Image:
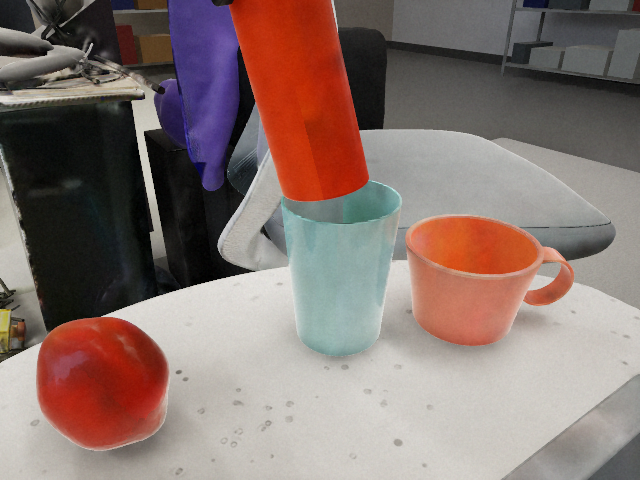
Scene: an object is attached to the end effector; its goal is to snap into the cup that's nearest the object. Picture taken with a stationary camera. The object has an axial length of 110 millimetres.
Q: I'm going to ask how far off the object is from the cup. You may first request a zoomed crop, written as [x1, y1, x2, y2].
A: [190, 0, 520, 330]
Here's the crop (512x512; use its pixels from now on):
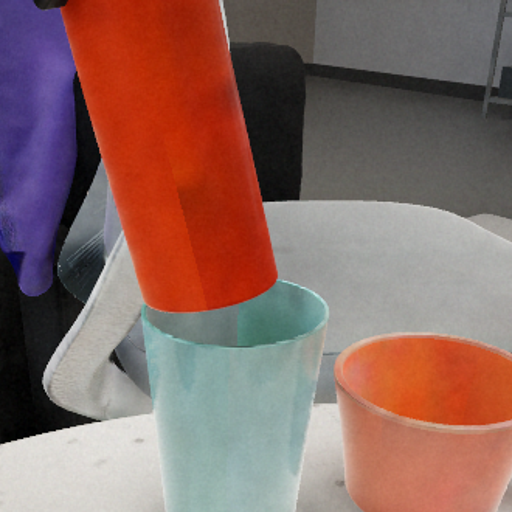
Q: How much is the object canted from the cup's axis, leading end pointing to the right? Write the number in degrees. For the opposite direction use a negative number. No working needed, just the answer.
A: 10
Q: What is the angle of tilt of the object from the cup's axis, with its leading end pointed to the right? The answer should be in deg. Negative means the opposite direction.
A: 10
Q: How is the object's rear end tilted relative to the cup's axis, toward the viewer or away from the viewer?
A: away
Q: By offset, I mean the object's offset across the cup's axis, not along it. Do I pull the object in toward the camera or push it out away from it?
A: Push it out away from the camera, 3.4 mm.
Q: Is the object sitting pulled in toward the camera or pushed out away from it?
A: Pulled in toward the camera, 3.4 mm.
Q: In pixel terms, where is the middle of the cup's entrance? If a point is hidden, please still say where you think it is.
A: (235, 307)
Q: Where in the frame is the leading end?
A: (210, 289)
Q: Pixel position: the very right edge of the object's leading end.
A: (279, 278)
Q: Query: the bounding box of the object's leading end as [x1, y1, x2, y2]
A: [144, 268, 278, 315]
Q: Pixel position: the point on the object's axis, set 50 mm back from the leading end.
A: (171, 76)
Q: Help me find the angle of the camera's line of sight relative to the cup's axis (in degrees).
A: 67 deg
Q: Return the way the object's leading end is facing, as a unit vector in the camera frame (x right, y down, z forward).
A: [0.18, 0.90, 0.39]
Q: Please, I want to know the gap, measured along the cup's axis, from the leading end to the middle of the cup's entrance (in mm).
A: 6.2 mm
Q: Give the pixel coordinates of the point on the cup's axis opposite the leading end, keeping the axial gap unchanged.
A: (235, 285)
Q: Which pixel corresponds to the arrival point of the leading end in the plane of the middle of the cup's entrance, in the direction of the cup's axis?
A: (210, 313)
